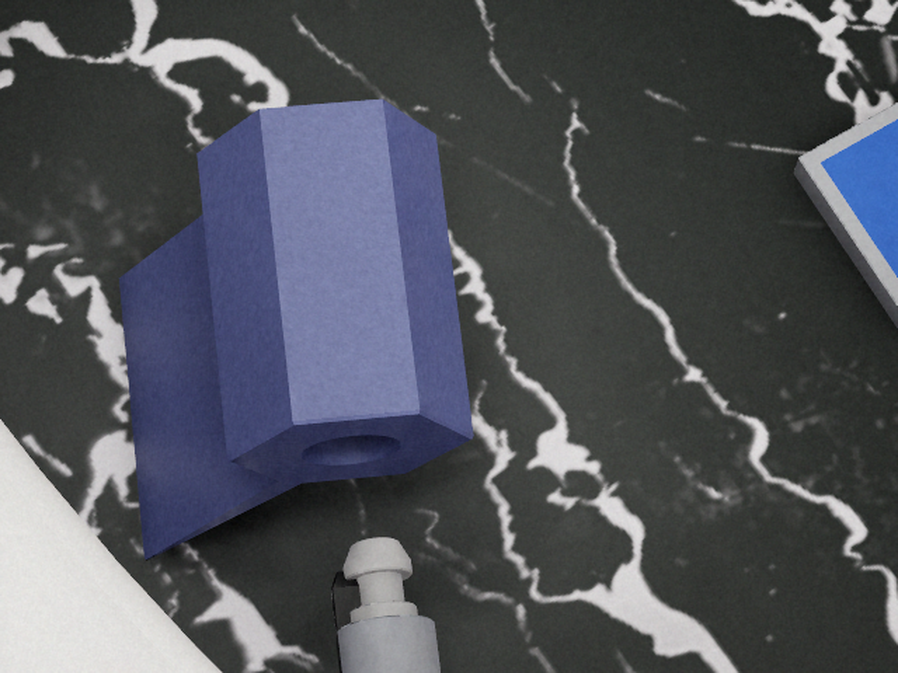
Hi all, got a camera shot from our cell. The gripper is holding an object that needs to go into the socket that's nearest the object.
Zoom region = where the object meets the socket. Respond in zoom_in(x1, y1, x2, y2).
zoom_in(150, 273, 550, 673)
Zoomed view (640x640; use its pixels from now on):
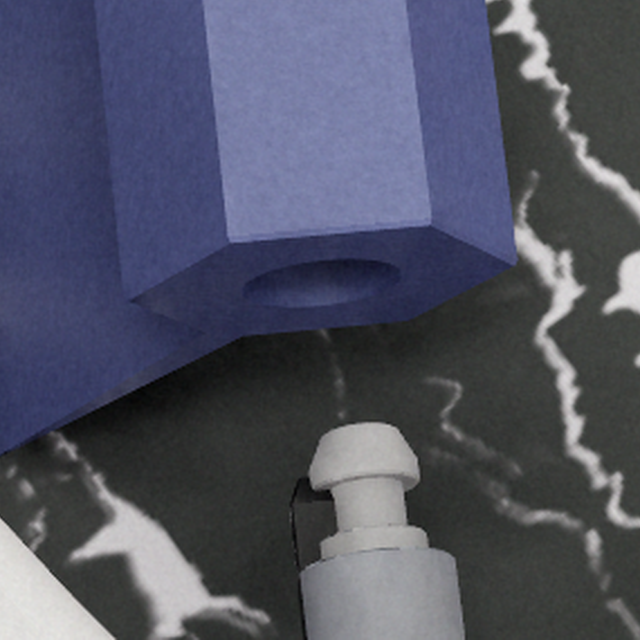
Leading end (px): (359, 432)
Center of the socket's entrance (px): (322, 283)
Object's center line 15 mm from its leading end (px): (376, 577)
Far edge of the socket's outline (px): (324, 305)
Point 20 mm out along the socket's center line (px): (343, 471)
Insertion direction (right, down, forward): [-0.12, -0.94, 0.31]
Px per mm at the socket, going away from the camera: 2.7
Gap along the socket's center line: 18 mm
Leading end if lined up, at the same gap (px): (340, 451)
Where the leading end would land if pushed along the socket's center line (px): (339, 263)
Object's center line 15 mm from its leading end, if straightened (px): (375, 577)

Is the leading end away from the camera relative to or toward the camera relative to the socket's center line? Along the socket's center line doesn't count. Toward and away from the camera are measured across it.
Toward

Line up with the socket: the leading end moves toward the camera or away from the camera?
Away

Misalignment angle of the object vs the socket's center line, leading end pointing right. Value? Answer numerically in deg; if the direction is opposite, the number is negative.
0
